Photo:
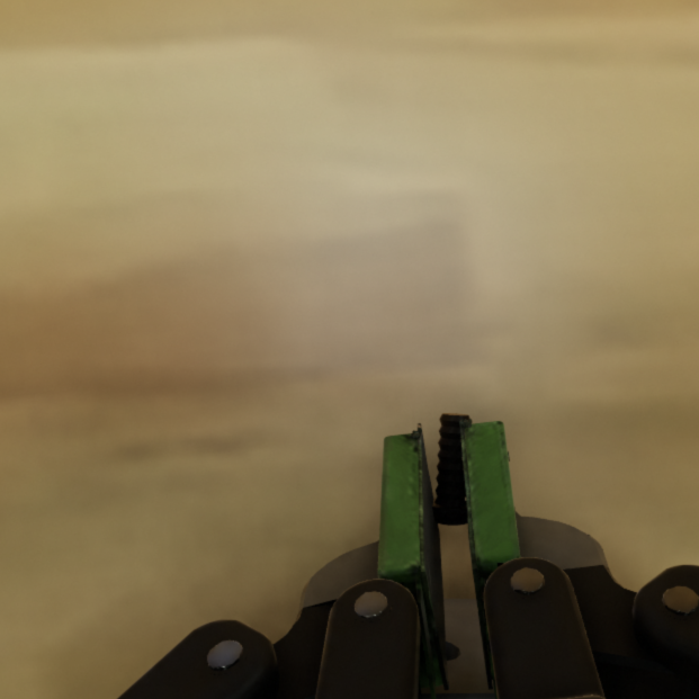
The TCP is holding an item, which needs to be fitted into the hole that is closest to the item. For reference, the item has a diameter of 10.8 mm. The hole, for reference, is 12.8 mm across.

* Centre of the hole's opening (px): [425, 648]
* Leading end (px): [449, 523]
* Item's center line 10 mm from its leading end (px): [452, 466]
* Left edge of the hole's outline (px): [389, 643]
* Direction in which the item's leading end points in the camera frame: [-0.06, 0.99, -0.14]
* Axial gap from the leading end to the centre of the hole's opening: 21.8 mm
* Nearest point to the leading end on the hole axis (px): [439, 522]
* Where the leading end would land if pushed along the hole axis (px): [436, 649]

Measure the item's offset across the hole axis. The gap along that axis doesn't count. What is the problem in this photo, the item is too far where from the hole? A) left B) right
B

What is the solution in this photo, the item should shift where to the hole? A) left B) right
A

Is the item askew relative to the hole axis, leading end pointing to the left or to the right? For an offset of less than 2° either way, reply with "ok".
Right
